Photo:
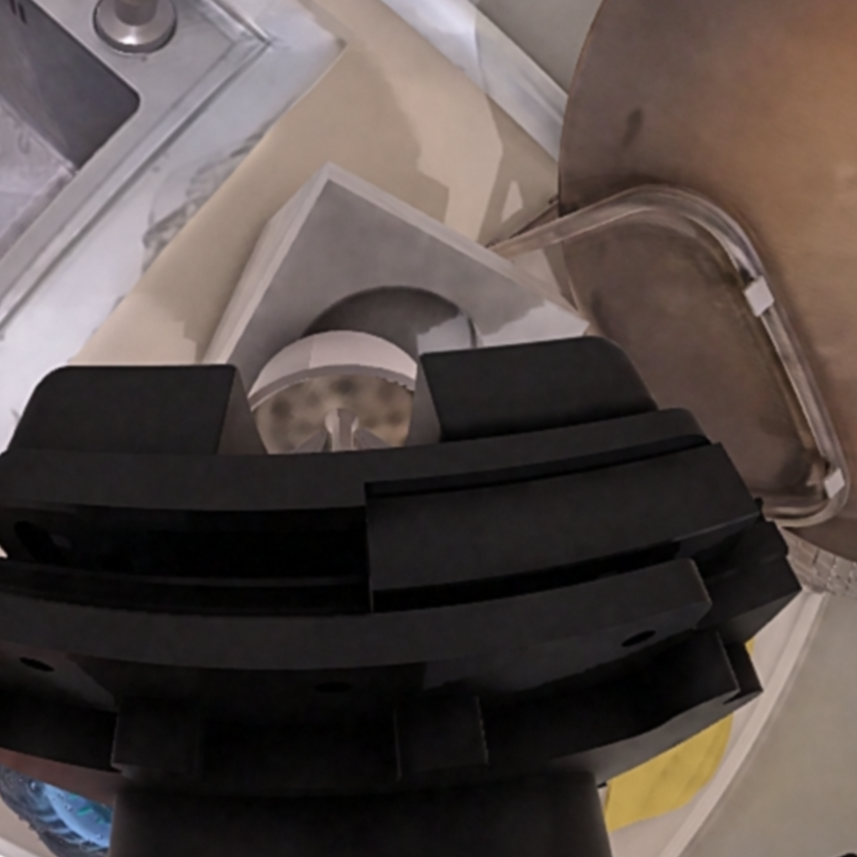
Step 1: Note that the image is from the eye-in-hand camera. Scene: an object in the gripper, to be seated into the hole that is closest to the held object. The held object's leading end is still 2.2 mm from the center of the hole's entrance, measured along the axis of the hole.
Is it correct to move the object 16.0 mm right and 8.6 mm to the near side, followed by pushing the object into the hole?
No. Tilt the object's back end 2 degrees to the far side, pivoting on its leading end. Then make that move, and guide it straight in.

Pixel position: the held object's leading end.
(341, 414)

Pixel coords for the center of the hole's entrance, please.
(390, 380)

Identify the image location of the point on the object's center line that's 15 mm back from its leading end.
(342, 440)

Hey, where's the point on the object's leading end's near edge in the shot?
(329, 330)

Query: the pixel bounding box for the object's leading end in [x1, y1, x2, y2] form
[249, 330, 432, 486]

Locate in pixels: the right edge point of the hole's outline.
(489, 366)

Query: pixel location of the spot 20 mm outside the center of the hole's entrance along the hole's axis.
(397, 415)

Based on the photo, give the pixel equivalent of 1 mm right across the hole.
3.3

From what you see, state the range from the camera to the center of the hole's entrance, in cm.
18.5 cm

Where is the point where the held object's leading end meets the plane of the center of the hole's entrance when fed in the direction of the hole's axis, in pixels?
(341, 410)
